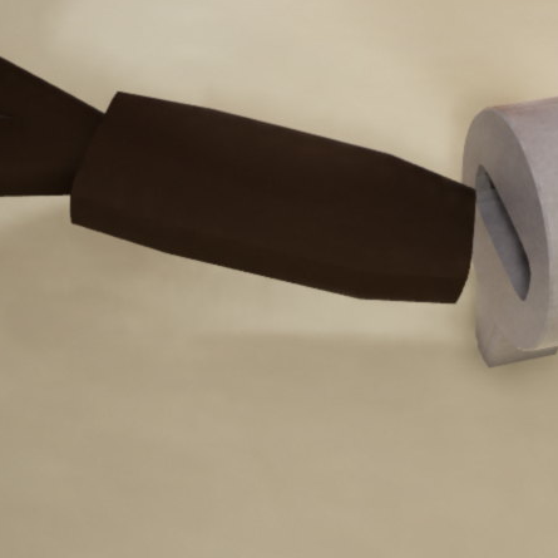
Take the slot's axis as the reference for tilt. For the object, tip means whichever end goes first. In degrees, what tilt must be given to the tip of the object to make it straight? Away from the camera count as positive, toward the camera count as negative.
+4.3°
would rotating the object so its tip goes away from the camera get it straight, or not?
yes
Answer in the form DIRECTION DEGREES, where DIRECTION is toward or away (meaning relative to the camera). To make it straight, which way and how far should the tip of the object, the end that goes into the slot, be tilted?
away 4.3
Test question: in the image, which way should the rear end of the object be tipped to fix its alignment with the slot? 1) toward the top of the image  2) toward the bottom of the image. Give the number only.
2
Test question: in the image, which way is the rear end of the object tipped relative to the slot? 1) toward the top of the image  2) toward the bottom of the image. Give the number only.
1
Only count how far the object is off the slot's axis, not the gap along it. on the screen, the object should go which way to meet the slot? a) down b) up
b
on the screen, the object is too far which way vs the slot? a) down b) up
a
